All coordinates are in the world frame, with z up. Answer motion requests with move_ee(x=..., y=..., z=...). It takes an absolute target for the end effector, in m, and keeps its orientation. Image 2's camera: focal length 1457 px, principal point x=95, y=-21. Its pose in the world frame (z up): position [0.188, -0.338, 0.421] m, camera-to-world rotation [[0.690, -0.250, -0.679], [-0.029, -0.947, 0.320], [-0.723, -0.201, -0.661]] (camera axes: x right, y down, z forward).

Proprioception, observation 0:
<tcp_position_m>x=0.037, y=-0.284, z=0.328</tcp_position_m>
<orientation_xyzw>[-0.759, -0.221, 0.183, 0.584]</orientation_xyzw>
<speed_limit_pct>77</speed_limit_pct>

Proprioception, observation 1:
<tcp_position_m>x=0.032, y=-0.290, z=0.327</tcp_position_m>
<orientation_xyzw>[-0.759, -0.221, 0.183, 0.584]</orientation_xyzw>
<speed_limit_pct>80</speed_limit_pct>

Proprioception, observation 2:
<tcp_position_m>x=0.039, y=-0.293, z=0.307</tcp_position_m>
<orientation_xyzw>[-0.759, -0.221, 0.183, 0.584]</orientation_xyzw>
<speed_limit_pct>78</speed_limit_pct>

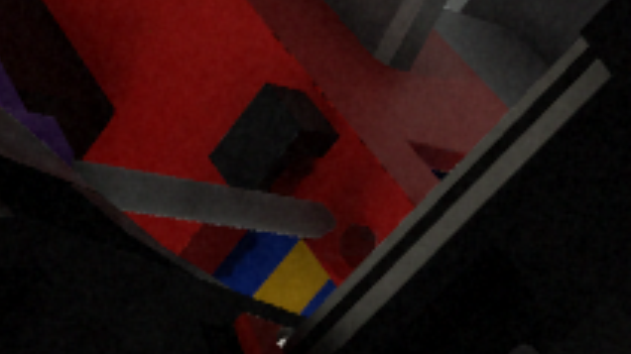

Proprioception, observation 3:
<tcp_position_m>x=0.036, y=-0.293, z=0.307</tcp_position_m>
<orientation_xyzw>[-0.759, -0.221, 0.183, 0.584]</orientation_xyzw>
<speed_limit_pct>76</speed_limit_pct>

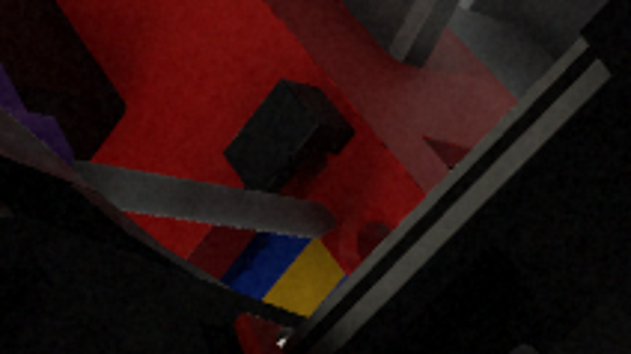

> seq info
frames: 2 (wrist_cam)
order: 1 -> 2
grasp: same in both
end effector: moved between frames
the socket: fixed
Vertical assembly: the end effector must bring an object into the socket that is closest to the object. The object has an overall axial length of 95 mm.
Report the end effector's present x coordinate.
0.036
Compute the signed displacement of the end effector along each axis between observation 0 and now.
x=-0.001, y=-0.009, z=-0.021
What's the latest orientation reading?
[-0.759, -0.221, 0.183, 0.584]
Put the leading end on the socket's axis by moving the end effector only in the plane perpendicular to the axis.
move_ee(x=0.042, y=-0.297, z=0.307)
